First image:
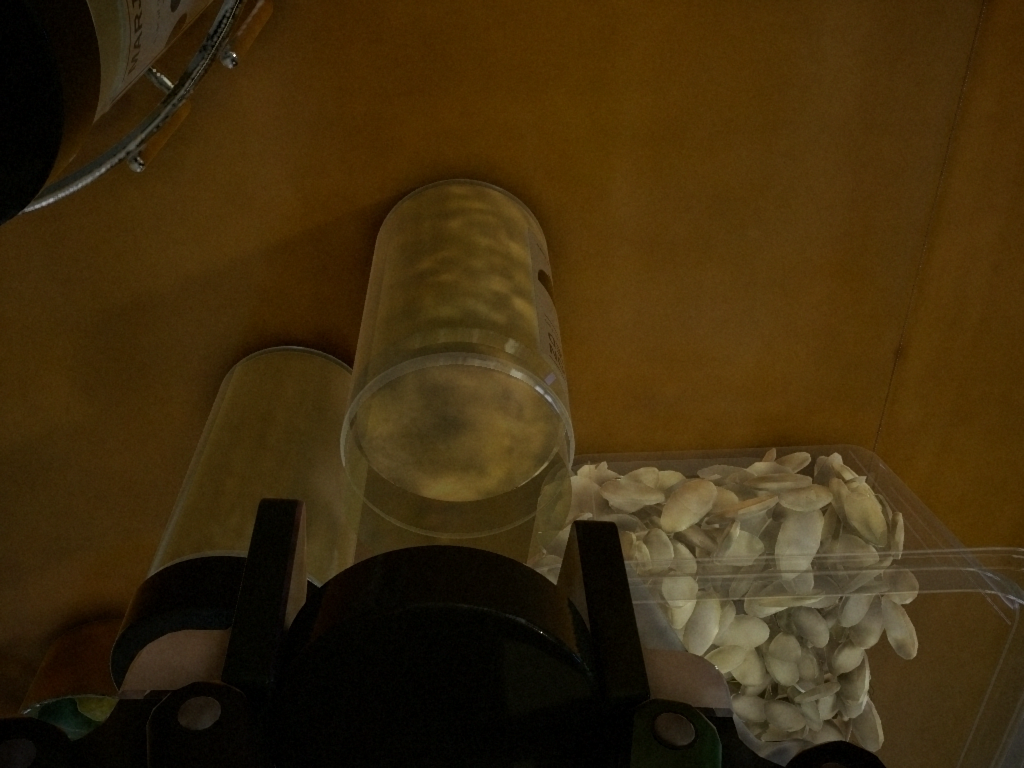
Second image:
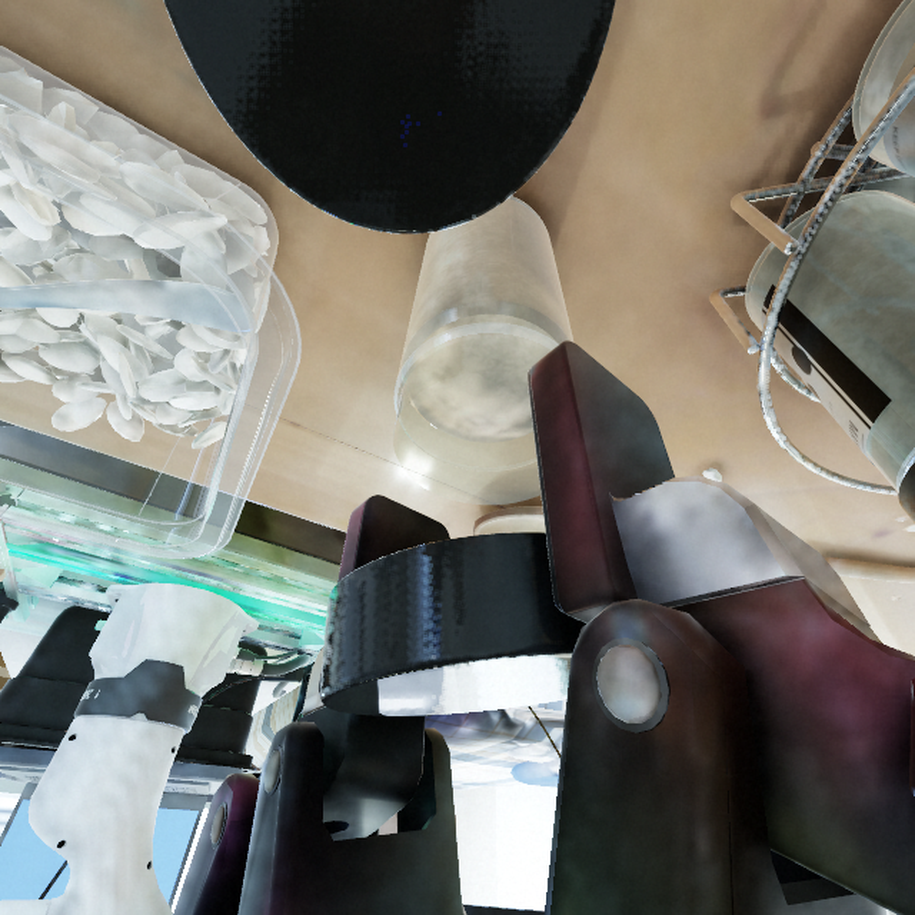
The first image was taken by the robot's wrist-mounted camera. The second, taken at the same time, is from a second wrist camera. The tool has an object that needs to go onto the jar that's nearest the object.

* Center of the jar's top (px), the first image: (457, 499)
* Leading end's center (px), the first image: (439, 672)
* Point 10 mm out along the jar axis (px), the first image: (455, 541)
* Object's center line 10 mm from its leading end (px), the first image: (438, 725)
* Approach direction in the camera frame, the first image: [-0.02, -0.58, 0.81]
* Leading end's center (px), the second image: (482, 598)
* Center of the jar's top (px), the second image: (488, 450)
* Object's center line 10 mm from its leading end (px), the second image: (491, 671)
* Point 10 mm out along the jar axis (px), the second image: (488, 488)
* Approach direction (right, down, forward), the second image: [0.04, -0.74, 0.67]
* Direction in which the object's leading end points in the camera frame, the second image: [-0.09, -0.81, 0.58]
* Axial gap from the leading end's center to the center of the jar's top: 33.3 mm
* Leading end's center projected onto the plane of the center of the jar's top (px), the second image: (482, 439)
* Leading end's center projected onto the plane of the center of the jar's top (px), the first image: (446, 511)
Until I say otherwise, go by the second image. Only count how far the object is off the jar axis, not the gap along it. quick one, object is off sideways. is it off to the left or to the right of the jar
to the left
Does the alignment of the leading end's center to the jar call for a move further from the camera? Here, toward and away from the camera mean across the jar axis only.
Yes
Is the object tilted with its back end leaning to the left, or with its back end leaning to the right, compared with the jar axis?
Right
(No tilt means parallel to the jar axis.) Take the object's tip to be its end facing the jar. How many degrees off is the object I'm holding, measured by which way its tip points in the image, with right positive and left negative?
-7°
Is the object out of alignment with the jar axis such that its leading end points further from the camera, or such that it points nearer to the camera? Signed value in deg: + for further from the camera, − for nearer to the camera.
-7
